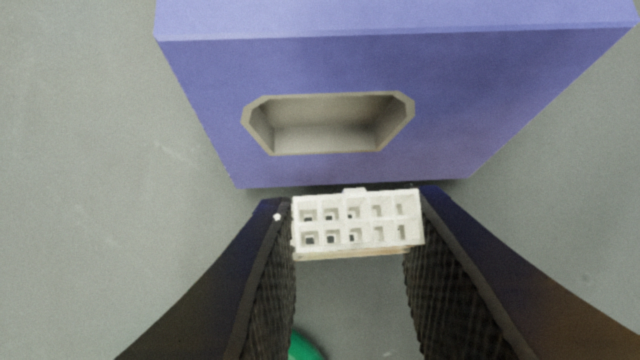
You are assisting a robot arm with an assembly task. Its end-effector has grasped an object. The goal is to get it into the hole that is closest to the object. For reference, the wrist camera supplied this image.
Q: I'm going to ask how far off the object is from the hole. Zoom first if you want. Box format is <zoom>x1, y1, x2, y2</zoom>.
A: <zoom>210, 0, 500, 290</zoom>
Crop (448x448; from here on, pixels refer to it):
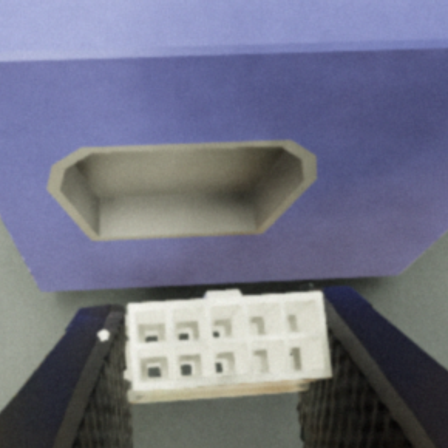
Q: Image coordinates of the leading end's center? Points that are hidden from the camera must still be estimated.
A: [213, 305]
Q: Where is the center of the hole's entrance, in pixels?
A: [181, 197]
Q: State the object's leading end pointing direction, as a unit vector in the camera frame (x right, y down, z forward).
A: [-0.07, -0.98, 0.21]
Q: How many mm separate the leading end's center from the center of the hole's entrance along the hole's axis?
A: 16.0 mm
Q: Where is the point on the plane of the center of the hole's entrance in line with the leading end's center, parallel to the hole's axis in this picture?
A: [204, 195]
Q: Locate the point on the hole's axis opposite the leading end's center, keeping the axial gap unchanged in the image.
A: [189, 306]
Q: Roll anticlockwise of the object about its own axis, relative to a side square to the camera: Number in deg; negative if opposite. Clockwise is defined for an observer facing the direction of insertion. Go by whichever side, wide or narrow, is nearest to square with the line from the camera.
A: -6.7
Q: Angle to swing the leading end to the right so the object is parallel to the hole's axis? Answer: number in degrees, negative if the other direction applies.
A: 0.1
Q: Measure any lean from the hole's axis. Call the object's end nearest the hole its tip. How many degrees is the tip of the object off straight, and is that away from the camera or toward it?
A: 7.4°, toward the camera
